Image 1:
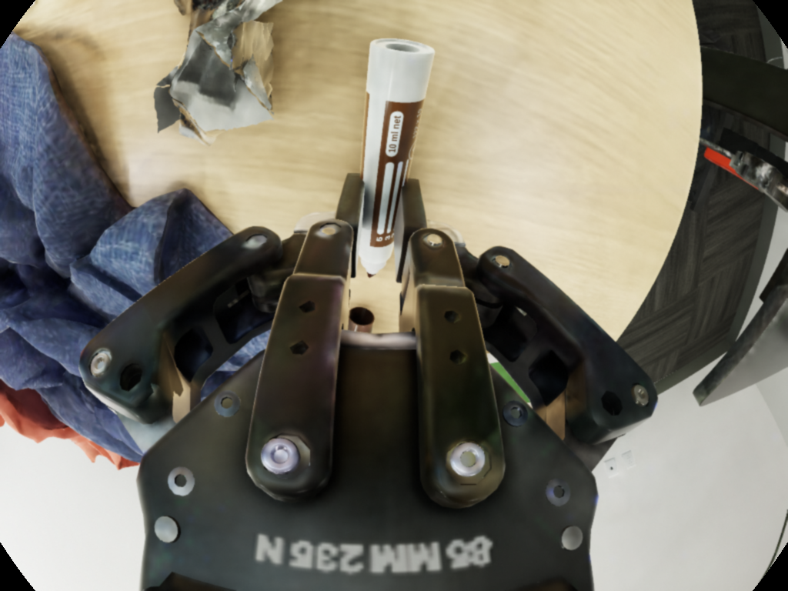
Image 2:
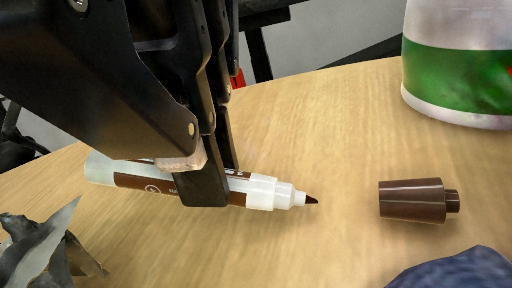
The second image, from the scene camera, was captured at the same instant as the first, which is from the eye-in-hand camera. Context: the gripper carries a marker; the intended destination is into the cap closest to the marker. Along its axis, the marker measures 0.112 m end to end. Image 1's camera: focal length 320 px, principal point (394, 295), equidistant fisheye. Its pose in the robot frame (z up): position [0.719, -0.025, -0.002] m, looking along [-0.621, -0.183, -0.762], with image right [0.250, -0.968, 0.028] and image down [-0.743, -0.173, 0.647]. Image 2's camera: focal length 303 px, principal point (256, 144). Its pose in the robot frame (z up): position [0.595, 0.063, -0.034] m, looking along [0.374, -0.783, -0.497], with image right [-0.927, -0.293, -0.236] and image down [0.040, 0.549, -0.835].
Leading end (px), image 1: (372, 276)
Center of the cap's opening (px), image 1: (361, 316)
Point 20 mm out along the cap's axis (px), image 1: (368, 288)
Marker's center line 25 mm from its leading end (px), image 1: (376, 244)
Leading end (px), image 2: (318, 201)
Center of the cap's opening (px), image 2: (379, 199)
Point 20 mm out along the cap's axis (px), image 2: (331, 198)
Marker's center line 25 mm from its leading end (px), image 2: (266, 193)
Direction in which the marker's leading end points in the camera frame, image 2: [0.98, 0.14, -0.11]
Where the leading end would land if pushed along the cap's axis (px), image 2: (379, 203)
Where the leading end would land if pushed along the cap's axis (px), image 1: (362, 312)

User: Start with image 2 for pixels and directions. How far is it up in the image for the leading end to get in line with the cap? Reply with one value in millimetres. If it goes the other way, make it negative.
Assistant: 1.7

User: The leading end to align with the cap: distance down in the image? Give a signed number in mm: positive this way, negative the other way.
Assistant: -1.7

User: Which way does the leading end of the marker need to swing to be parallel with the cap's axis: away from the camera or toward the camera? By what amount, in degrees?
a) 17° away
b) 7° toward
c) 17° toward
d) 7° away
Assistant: c

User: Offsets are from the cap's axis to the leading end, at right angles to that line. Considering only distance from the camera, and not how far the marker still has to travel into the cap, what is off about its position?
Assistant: It is too far from the camera
